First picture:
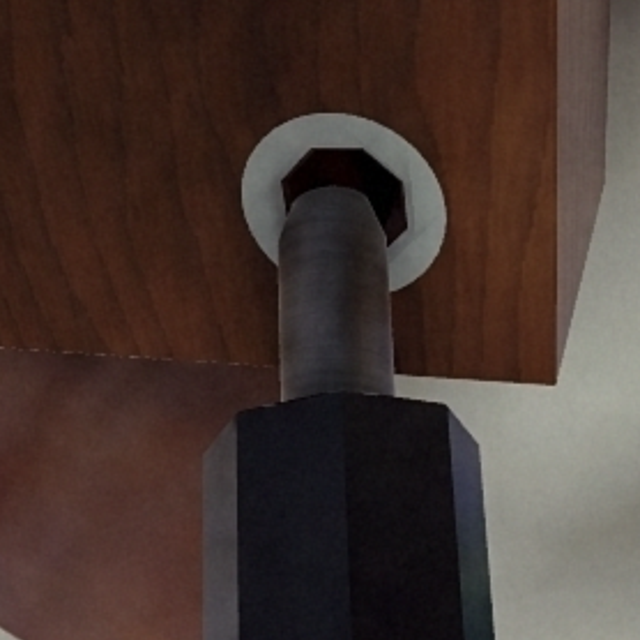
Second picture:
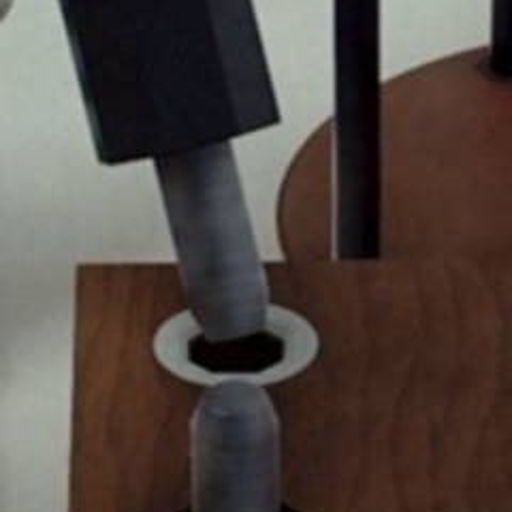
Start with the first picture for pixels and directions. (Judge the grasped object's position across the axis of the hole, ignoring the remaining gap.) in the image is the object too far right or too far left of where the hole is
too far left
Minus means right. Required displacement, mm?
-1 mm
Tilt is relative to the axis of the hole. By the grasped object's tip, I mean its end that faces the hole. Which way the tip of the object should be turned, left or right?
It should be turned to the right.
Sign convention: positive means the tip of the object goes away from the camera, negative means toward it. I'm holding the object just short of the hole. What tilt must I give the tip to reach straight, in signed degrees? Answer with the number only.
17.0
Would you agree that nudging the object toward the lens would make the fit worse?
Yes
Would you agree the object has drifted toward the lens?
Yes
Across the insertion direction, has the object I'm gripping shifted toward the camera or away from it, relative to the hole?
It has shifted toward the camera.
